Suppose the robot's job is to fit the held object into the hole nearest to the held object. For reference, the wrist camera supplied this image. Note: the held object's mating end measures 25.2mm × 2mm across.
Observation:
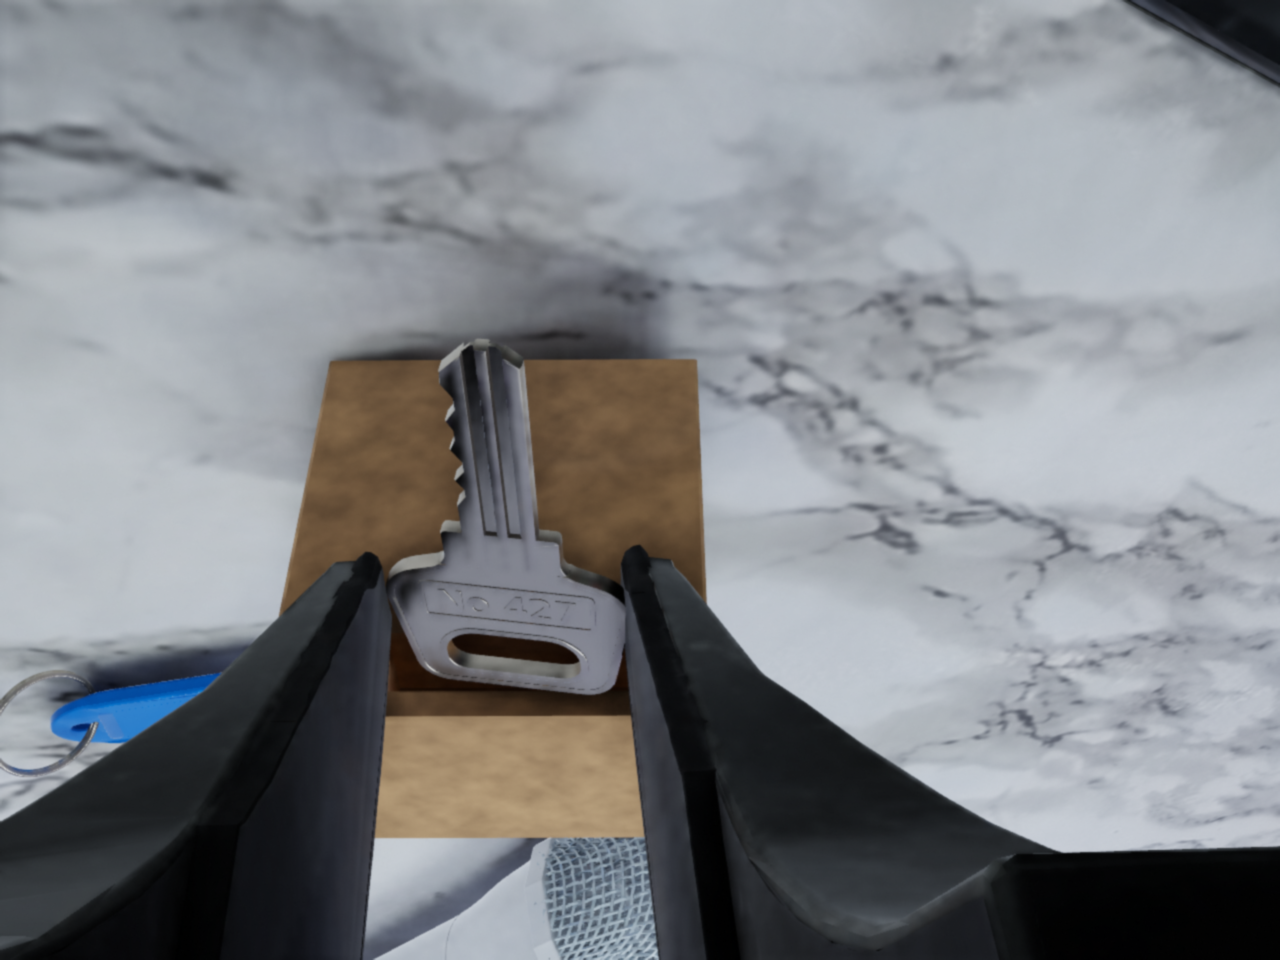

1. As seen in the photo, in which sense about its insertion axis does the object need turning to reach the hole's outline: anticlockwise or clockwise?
anticlockwise

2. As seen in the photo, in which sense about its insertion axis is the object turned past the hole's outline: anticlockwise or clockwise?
clockwise

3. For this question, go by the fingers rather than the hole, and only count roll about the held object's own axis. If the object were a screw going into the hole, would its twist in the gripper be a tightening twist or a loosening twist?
It would be a tightening twist of 11.1 degrees.

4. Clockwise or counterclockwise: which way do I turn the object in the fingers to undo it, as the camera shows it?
counterclockwise

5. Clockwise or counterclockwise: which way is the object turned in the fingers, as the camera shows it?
clockwise

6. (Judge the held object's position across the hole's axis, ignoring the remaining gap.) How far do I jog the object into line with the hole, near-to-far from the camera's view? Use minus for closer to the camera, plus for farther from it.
+4.0 mm

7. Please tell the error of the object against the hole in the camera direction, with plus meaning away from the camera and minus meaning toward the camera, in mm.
-4.0 mm

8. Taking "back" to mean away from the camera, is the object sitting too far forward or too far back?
too far forward
